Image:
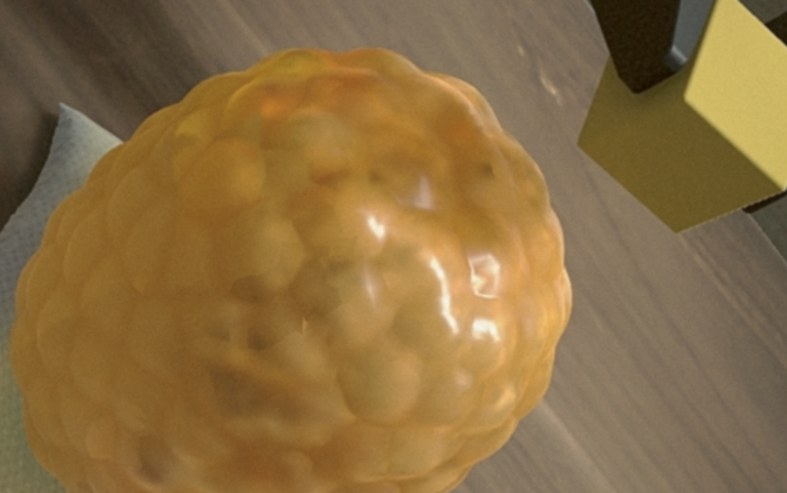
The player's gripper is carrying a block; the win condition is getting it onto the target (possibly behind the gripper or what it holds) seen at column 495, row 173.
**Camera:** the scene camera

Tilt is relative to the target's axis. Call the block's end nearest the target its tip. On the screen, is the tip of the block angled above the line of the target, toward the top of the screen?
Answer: Yes
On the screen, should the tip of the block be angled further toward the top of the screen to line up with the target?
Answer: No
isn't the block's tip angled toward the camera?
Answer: no
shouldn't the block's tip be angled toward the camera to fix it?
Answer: yes
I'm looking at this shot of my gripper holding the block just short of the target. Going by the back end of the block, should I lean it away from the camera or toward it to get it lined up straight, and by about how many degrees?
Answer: Away from the camera, 7°
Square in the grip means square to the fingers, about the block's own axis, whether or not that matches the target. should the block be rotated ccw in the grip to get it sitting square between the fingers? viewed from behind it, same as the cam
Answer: no
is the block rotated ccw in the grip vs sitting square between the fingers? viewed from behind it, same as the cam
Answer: yes
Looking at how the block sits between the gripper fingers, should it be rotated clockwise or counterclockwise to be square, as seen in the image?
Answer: Clockwise
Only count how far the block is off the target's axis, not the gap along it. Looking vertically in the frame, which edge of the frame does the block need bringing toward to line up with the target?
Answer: The top edge
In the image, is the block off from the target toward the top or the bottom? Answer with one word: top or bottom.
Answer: bottom
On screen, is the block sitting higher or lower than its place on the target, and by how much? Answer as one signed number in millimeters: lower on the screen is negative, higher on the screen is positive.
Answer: -6.2 mm
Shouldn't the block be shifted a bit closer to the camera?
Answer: Yes
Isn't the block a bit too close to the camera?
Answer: No
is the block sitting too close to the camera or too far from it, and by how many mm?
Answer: too far from the camera, 5.9 mm
